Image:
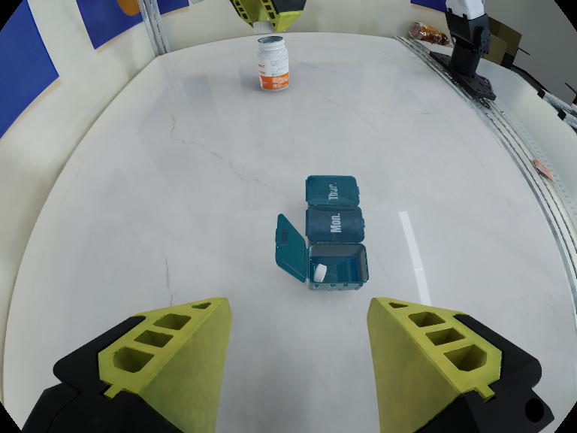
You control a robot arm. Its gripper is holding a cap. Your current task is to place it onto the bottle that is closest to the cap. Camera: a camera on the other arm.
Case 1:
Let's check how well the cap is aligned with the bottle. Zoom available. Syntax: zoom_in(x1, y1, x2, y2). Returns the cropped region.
zoom_in(220, 0, 320, 100)
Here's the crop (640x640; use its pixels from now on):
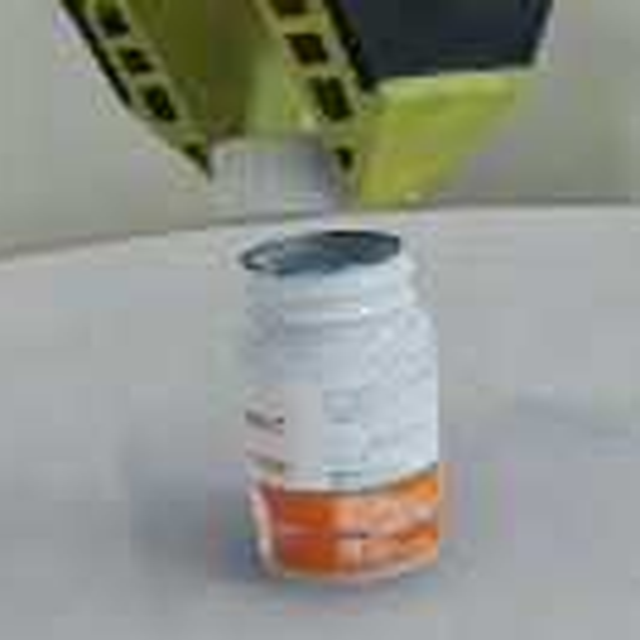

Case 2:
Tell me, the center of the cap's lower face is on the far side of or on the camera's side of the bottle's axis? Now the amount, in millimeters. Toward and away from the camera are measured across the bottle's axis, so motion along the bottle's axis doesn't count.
Hard to tell from this view: probably between 12.0 mm to the camera's side and 7.0 mm to the far side. I'd look again from closer, or from another side.

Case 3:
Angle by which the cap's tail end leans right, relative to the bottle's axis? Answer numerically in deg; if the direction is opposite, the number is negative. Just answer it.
0

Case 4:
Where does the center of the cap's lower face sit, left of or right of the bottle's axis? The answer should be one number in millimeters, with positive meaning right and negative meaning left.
-0.1

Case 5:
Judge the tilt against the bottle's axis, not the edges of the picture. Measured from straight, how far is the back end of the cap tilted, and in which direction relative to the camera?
6°, away from the camera
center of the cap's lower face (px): (318, 199)
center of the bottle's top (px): (323, 249)
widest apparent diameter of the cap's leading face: 202 px
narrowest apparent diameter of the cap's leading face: 21 px
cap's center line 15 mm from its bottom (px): (312, 135)
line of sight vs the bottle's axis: 76 degrees
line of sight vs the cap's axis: 83 degrees
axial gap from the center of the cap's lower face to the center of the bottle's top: 11.7 mm
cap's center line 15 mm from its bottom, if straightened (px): (312, 136)
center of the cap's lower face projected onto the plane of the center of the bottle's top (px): (323, 248)
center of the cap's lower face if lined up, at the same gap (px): (318, 200)
